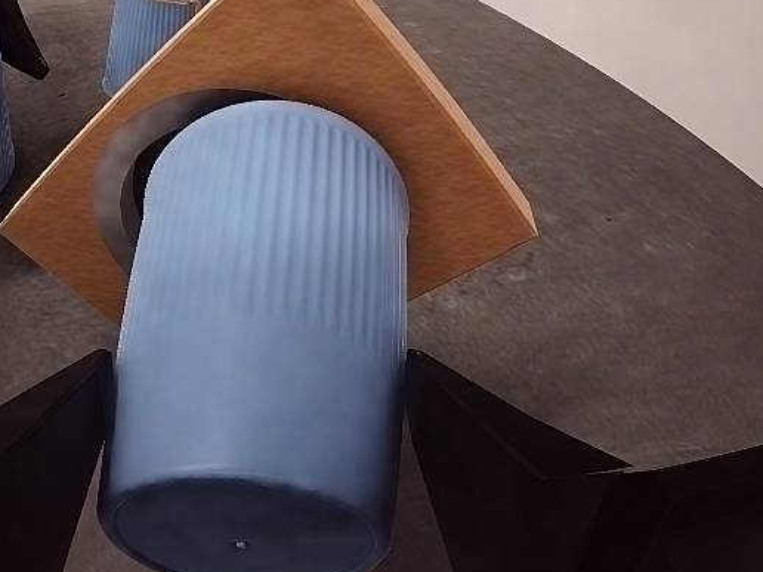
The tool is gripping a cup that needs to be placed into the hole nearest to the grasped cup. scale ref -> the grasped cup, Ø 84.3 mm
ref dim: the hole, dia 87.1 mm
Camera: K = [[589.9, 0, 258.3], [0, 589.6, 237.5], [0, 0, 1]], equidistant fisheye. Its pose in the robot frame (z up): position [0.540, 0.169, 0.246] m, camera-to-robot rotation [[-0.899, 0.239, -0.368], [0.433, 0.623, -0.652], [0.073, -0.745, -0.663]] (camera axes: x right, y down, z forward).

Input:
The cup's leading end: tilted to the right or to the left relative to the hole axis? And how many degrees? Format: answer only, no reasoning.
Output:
4 degrees left
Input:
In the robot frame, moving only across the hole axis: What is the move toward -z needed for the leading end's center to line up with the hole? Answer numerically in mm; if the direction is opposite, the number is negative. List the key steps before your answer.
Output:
Move to the right ≈ -10.5 mm, along [-0.80, 0.58, -0.13]
Move away from the viewer ≈ 15.4 mm, along [0.11, -0.08, -0.99]
z: -10.5 × -0.13 + 15.4 × -0.99 = -13.9 mm
So: 13.9
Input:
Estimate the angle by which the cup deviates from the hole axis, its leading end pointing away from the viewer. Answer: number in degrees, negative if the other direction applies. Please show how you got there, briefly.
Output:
Leading end at [275, 222]
50 mm back along its center line: [263, 336]
If it were straight, that would be at [245, 344]
The difference has a component of 11.5 px toward the viewer
At about 2.44 px/mm, that's 11.5 / 2.44 = 4.7 mm
Its rear end leans asin(4.7 / 50) = 5° that way, so its leading end points away from the viewer
So: 5
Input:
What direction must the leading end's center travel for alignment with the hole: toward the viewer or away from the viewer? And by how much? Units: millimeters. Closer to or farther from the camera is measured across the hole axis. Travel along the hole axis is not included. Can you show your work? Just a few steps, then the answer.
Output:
Leading end at [275, 222], hole at [239, 232]
Gap along the axis ≈ 8.1 mm
Pushed straight in, it lands at [279, 206]
Its miss has a component of 35.1 px toward the viewer
Scale that way ≈ 2.28 px/mm
Offset = 35.1 / 2.28 = 15.4 mm
So: 15.4 mm away
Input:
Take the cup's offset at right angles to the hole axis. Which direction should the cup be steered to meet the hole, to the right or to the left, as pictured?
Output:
It should be steered to the left.
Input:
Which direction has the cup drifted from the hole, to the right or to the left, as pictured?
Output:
It has drifted to the right.
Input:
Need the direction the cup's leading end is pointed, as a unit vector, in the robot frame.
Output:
[-0.51, -0.86, -0.08]
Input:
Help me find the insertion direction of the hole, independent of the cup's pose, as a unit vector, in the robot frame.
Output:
[-0.58, -0.81, 0.00]
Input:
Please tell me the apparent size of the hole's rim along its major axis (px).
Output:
251
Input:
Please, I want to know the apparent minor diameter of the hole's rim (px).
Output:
190
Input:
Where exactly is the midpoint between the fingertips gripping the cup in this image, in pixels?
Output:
[260, 376]
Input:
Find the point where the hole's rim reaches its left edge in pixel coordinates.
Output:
[120, 199]
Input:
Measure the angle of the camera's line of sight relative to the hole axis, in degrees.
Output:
42
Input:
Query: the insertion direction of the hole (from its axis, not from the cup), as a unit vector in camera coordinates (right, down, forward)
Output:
[0.17, -0.65, 0.74]
